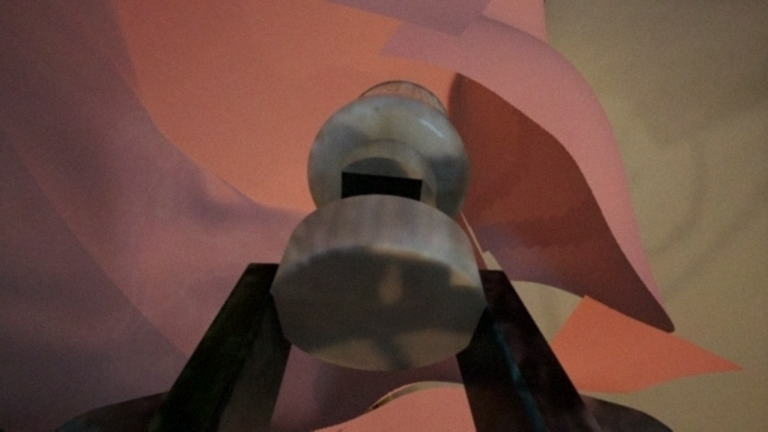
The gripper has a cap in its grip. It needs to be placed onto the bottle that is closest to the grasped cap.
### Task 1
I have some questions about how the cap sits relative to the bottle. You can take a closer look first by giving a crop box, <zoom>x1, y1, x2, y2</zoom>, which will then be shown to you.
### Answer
<zoom>270, 20, 630, 380</zoom>
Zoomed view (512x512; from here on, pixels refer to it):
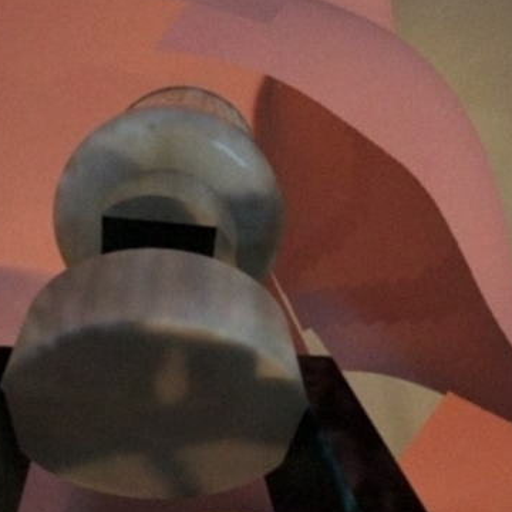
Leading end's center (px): (156, 355)
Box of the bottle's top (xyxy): [76, 195, 236, 341]
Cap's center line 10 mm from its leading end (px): (152, 414)
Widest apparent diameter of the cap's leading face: 269 px
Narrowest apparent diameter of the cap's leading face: 180 px
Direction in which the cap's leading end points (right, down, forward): [0.03, -0.64, 0.77]
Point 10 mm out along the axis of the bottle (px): (150, 299)
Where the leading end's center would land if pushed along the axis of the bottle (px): (167, 284)
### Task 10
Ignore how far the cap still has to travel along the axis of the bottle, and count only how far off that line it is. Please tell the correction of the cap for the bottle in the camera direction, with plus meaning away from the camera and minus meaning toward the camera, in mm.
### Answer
-1.8 mm
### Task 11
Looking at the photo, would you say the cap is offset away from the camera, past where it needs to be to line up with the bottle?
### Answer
Yes
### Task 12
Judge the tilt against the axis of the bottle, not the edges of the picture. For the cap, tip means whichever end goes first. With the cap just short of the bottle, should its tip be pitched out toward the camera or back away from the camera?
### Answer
Back away from the camera
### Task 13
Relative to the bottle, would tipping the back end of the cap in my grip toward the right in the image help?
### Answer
No
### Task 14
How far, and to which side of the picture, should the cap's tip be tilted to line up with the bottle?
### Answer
5° to the right
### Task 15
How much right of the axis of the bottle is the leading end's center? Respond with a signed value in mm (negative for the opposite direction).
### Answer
2.5
